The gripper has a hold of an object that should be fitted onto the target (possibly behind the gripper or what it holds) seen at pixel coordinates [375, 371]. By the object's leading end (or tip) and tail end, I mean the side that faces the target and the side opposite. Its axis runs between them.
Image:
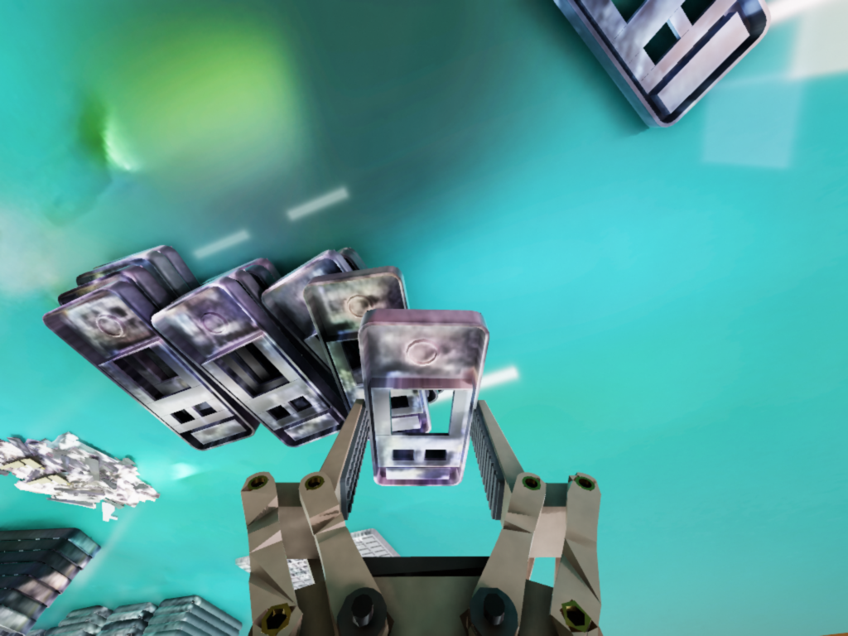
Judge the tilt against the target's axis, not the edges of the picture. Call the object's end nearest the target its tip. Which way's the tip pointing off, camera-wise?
Toward the camera.
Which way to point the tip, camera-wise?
Away from the camera.
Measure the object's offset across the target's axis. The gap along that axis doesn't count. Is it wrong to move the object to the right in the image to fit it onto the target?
Yes
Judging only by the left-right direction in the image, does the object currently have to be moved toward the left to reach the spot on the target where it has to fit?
Yes
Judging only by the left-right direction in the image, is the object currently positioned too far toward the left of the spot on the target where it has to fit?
No
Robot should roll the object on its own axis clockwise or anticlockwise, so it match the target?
anticlockwise
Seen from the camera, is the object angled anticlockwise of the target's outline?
No
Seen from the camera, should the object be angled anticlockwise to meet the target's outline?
Yes
